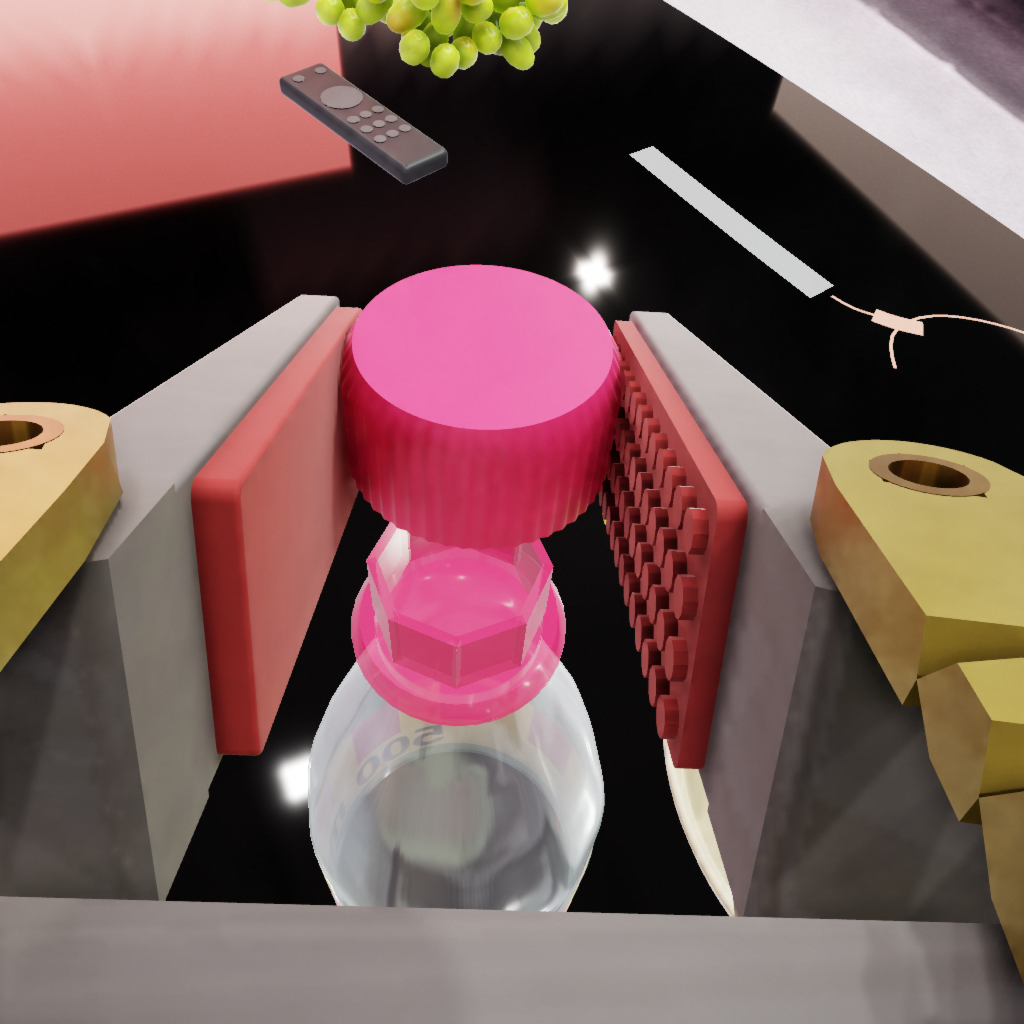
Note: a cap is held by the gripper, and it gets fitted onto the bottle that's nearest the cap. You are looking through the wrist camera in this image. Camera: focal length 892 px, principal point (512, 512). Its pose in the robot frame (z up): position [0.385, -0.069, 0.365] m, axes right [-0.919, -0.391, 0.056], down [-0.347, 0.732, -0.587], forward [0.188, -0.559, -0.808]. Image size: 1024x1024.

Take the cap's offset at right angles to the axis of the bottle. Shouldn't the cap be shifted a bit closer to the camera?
Yes
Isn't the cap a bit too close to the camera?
No
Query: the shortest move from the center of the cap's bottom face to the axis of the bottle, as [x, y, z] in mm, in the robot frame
[0.8, 3.1, 0.0]
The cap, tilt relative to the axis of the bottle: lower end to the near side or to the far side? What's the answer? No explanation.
near side
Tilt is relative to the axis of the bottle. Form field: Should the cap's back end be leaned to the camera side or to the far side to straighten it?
The back end should be leaned 5° to the camera side.
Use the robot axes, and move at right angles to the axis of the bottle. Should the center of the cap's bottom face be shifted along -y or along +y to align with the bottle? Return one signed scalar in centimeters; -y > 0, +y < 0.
-0.3
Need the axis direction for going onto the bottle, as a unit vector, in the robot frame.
[0.00, 0.00, -1.00]
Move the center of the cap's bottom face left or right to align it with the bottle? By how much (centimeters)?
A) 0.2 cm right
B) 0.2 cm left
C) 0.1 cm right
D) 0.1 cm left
B
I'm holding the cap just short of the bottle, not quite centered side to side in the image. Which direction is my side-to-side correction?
Leftward.
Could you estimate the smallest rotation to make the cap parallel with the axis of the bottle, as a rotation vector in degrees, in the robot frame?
[-5, -2, 0]
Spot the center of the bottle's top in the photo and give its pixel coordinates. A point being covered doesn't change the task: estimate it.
(460, 563)
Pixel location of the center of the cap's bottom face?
(479, 448)
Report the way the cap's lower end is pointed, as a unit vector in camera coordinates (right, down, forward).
[-0.06, 0.66, 0.75]
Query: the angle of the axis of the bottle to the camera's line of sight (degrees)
33
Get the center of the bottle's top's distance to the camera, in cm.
12.0 cm
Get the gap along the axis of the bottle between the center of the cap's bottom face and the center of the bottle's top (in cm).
2.1
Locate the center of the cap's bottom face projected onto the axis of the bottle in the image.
(462, 464)
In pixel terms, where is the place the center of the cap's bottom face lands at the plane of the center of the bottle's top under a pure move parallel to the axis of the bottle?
(475, 547)
